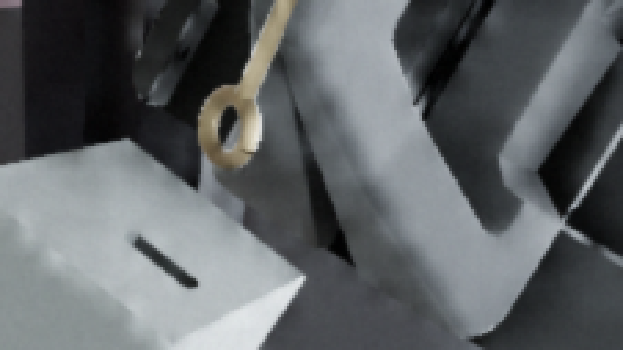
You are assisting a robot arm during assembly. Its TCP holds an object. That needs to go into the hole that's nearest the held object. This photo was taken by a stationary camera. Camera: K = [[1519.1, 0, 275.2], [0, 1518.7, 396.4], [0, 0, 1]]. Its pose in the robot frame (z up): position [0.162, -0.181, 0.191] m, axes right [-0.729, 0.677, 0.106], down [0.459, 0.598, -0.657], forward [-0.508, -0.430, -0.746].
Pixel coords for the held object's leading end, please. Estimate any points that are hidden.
[212, 162]
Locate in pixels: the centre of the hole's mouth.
[160, 260]
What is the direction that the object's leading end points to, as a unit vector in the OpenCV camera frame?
[-0.42, 0.76, 0.50]
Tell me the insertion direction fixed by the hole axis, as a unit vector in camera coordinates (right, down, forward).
[-0.52, 0.75, 0.42]
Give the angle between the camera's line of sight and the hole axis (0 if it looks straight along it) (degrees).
67
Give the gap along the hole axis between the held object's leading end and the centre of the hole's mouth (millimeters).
13.8
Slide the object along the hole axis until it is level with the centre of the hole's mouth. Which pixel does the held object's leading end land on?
[146, 270]
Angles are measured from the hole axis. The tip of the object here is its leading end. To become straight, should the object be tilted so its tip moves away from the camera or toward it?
It should be tilted so its tip moves toward the camera.
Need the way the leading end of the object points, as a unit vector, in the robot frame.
[0.40, -0.04, -0.92]
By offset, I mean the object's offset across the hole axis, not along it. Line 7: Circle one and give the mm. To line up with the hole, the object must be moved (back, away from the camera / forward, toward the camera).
Back, away from the camera, 4.4 mm
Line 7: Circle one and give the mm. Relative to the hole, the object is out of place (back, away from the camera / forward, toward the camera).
Forward, toward the camera, 4.4 mm
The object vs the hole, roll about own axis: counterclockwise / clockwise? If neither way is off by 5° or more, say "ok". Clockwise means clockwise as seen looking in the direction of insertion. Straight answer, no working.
Clockwise
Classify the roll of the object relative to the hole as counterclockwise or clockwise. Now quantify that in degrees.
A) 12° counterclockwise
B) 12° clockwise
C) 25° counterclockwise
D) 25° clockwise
D
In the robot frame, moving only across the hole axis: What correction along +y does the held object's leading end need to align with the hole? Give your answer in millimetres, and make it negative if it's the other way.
-1.8
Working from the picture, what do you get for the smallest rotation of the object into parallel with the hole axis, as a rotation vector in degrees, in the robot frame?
[-2, -7, -1]
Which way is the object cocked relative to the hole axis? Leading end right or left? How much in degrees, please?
6° right
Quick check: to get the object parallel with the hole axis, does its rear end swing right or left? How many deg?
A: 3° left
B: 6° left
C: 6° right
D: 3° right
C
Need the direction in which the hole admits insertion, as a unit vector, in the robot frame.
[0.51, -0.08, -0.86]
